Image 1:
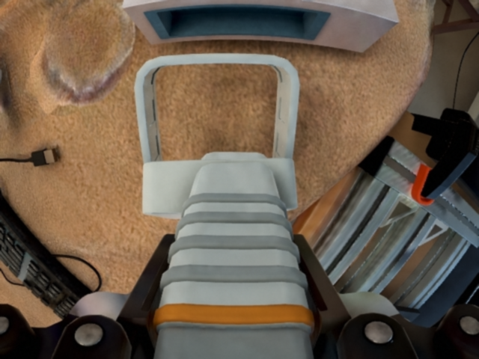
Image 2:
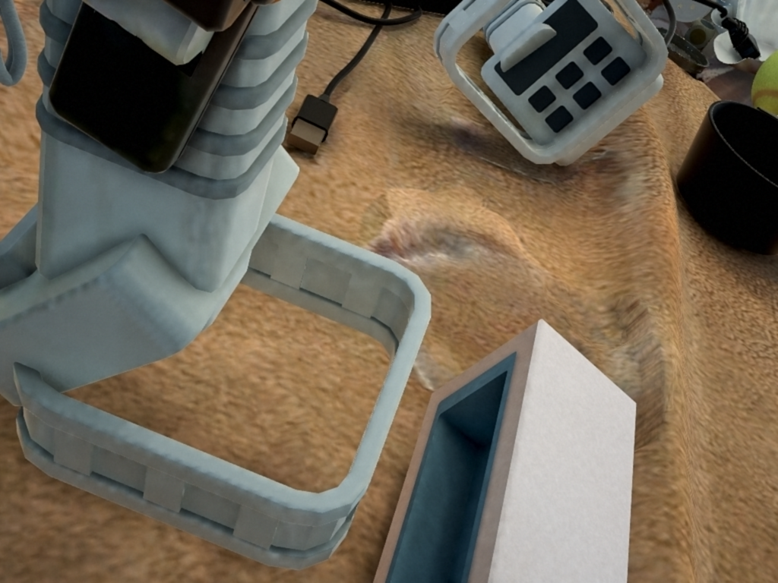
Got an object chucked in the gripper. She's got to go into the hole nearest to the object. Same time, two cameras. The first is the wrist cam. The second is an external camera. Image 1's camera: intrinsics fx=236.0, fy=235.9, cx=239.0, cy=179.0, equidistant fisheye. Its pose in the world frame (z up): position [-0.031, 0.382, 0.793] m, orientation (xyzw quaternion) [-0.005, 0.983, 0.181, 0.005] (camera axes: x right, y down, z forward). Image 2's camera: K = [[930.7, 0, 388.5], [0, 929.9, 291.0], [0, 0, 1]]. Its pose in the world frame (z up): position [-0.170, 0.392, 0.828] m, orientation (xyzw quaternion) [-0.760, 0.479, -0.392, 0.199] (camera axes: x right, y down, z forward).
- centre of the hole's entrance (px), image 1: (237, 21)
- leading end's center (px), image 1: (217, 54)
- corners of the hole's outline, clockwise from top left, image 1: (156, 12), (318, 13), (304, 37), (169, 36)
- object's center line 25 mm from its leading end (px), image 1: (217, 103)
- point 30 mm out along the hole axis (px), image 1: (236, 72)
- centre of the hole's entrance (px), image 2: (443, 504)
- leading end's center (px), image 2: (390, 421)
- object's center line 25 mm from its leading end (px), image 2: (289, 381)
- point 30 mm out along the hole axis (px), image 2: (344, 426)
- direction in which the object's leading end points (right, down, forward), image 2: [0.93, 0.37, -0.02]
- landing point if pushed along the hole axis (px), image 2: (453, 473)
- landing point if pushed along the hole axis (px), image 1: (218, 20)

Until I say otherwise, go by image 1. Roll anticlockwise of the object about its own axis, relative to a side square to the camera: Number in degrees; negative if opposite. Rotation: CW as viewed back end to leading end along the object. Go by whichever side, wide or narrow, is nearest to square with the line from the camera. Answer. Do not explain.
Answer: 0

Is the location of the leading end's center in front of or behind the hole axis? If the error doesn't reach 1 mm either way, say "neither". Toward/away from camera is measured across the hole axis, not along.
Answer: neither

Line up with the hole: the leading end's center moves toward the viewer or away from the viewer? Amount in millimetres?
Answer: away, 0.3 mm

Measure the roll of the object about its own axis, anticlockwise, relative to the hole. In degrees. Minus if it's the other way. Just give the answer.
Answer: -6

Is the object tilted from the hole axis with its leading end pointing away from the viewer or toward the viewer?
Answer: toward

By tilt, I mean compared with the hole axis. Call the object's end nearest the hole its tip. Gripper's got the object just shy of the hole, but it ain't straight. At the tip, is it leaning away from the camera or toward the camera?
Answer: Toward

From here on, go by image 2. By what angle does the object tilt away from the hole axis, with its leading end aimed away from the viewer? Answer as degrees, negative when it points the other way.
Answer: -18

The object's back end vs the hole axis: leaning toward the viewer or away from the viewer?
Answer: away
